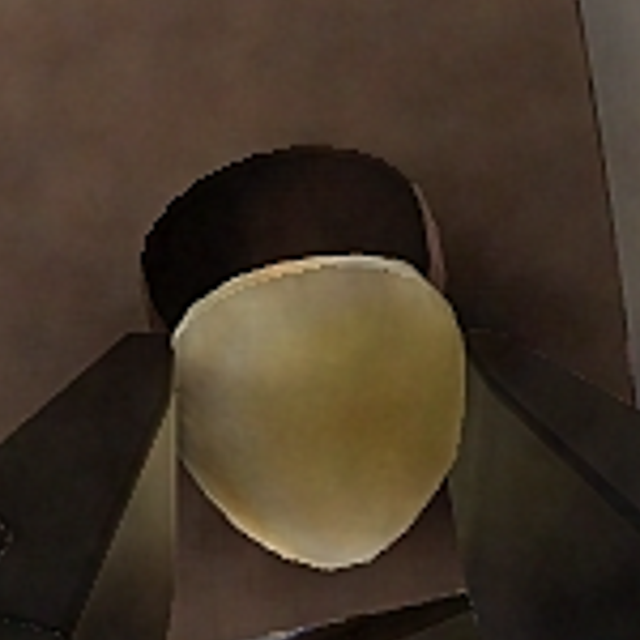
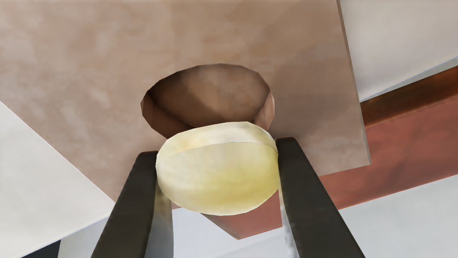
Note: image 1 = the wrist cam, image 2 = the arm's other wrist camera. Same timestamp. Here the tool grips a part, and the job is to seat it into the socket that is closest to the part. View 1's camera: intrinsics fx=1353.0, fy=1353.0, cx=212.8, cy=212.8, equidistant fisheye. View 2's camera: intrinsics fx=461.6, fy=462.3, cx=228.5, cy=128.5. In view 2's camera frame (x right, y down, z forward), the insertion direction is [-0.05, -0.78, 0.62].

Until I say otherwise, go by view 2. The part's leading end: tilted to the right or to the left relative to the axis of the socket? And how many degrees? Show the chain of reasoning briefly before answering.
Leading end at [223, 148]
10 mm back along its center line: [227, 194]
If it were straight, that would be at [226, 190]
The difference has a component of 1.1 px to the right
At about 5.12 px/mm, that's 1.1 / 5.12 = 0.2 mm
Its rear end leans asin(0.2 / 10) = 1° that way, so its leading end points to the left
Final answer: Left, 1°
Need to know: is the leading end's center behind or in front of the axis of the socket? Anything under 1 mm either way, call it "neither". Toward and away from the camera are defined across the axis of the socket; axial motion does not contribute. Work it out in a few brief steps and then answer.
View 2: leading end at [223, 148], socket at [213, 117]
View 1: leading end at [321, 380], socket at [302, 312]
Let g be the gap along the axis, d the offset away from view 2's camera, and s the offset to the right in view 2
s ≈ 1.7 mm
In view 2 it looks 6.6 mm out along the axis: 0.76 g + 0.65 d - 0.01 s = 6.6
In view 1 it looks 6.0 mm out along the axis: 0.33 g + 0.87 d + 0.36 s = 6.0
Solving: g = 5.0 mm, d = 4.3 mm
Final answer: Behind
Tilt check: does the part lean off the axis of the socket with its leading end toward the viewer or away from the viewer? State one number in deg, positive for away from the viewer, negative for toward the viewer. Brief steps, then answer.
If it were straight, the part would be seen about 54° from end-on
It's seen about 65° from end-on
Its rear end leans 65 - 54 = 11° away from the viewer, so its leading end points toward the viewer
Final answer: -11
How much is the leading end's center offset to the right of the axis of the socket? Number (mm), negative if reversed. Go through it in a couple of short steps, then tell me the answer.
Leading end at [223, 148], socket at [213, 117]
Gap along the axis ≈ 5.1 mm
Pushed straight in, it lands at [222, 129]
Its miss has a component of 8.3 px to the right
Scale that way ≈ 4.76 px/mm
Offset = 8.3 / 4.76 = 1.7 mm
Final answer: +1.7
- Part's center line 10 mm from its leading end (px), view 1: [333, 449]
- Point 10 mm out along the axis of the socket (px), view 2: [215, 156]
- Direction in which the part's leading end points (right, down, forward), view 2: [-0.08, -0.89, 0.46]
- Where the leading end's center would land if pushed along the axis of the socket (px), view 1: [315, 359]
